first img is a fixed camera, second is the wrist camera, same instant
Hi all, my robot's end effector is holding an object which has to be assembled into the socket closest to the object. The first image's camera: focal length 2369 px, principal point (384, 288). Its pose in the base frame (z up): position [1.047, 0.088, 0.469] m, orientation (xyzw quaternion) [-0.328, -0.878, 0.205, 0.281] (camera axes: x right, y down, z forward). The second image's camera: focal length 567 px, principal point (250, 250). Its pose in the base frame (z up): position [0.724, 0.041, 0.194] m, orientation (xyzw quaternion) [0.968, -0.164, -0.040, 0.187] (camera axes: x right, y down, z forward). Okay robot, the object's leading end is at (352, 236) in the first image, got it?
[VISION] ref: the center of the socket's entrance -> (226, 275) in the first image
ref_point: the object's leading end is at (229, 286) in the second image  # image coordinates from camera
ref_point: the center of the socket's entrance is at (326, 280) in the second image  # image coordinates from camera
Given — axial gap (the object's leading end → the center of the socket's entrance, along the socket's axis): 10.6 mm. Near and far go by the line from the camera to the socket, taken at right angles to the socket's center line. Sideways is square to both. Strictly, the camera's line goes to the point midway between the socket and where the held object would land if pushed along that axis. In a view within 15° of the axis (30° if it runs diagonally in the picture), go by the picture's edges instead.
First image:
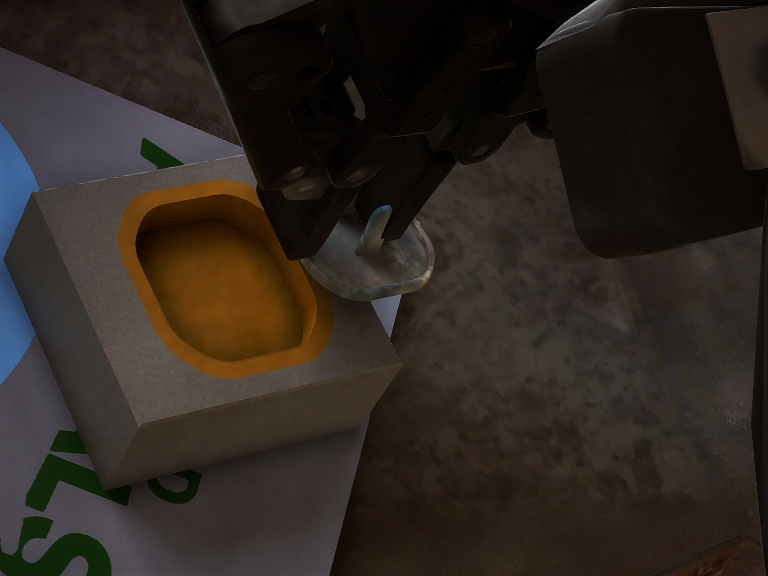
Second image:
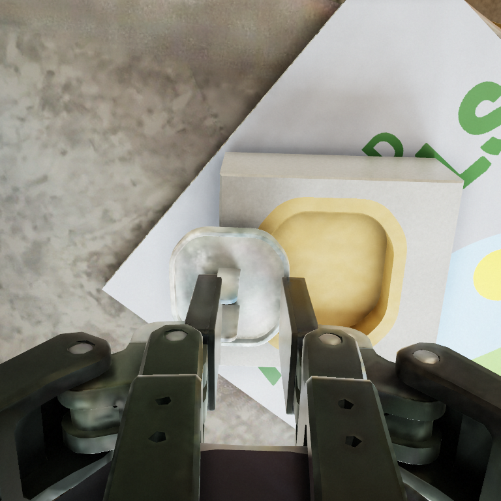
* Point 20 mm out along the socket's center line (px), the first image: (253, 228)
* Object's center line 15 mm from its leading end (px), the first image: (371, 193)
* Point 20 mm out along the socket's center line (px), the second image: (334, 311)
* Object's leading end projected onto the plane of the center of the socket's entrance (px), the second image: (231, 271)
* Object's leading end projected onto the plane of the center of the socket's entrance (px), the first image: (336, 261)

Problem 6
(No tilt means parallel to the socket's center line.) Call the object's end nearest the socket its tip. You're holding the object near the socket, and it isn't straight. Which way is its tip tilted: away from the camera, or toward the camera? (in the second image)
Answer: toward

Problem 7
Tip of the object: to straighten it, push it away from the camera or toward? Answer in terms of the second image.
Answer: Away

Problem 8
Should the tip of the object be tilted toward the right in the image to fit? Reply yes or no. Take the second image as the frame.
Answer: no

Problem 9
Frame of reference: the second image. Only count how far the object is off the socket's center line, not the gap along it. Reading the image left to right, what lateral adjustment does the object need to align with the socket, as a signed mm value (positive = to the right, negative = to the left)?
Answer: +29.2 mm

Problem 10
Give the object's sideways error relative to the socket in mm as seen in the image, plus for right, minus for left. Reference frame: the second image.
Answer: -29.2 mm

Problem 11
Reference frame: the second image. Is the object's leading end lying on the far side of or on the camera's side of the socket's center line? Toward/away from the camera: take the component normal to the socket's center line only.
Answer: Camera's side

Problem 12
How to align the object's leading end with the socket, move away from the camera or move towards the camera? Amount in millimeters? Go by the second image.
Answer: Away, 5.6 mm

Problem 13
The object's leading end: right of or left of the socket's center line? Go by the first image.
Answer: Right

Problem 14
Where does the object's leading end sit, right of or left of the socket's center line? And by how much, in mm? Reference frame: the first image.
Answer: Right, 20.8 mm
